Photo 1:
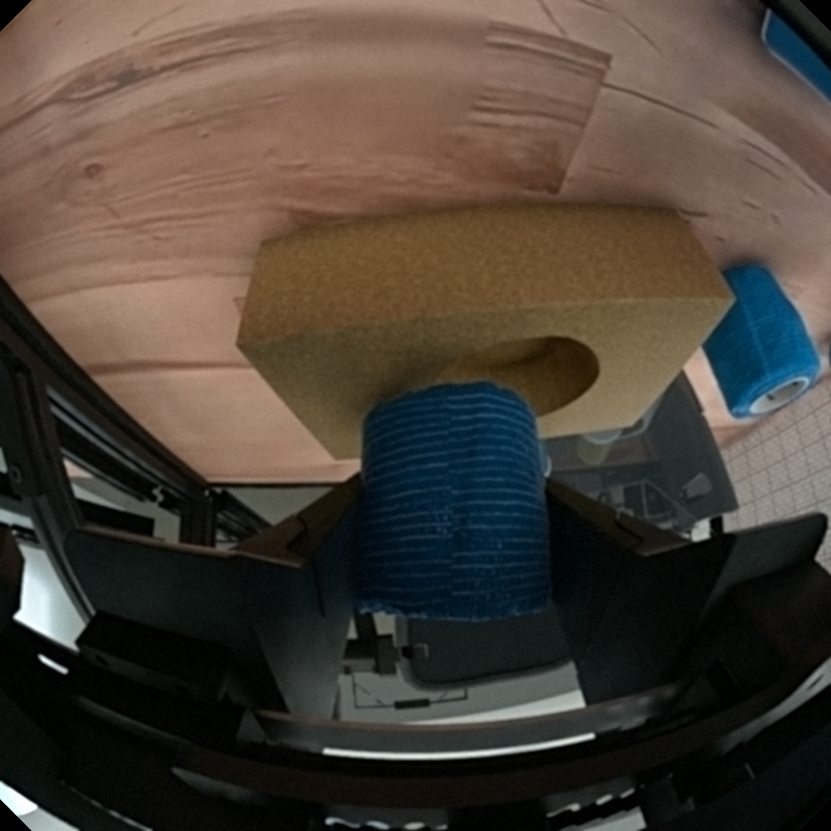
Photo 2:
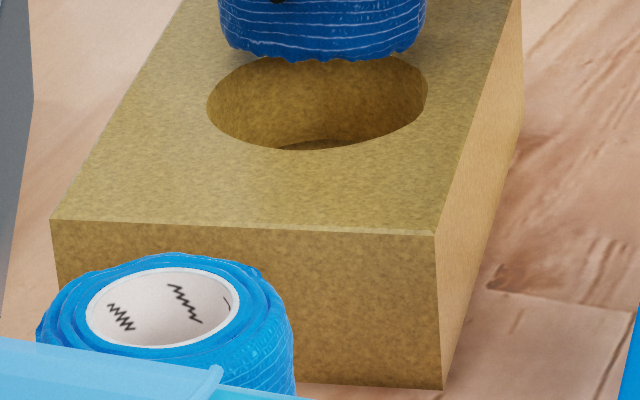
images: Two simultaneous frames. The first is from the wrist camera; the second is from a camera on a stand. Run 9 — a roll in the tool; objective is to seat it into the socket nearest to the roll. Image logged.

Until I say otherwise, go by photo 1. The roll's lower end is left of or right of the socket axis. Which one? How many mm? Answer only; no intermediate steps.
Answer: 21.1 mm left
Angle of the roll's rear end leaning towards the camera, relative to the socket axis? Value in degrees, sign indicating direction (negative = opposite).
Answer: 1
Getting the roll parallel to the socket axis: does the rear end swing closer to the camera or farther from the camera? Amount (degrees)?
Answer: 1° farther
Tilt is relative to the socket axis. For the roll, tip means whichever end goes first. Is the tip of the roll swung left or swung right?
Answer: It's swung right.
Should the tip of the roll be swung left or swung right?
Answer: It should be swung left.
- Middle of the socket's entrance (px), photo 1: (516, 388)
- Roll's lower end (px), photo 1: (448, 418)
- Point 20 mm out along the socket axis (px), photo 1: (529, 452)
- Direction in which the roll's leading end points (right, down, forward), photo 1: [0.00, -0.90, 0.44]
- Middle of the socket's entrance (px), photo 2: (319, 96)
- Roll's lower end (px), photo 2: (326, 32)
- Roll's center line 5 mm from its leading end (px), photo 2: (325, 12)
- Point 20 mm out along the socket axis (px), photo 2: (312, 16)
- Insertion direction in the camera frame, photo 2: [0.07, 0.87, 0.49]
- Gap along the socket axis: 6.0 mm
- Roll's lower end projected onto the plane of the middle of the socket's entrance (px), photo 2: (327, 55)
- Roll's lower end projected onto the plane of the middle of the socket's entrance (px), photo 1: (446, 399)
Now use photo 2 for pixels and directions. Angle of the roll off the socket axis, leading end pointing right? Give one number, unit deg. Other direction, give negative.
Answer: -2
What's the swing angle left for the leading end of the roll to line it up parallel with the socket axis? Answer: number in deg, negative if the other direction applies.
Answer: -2
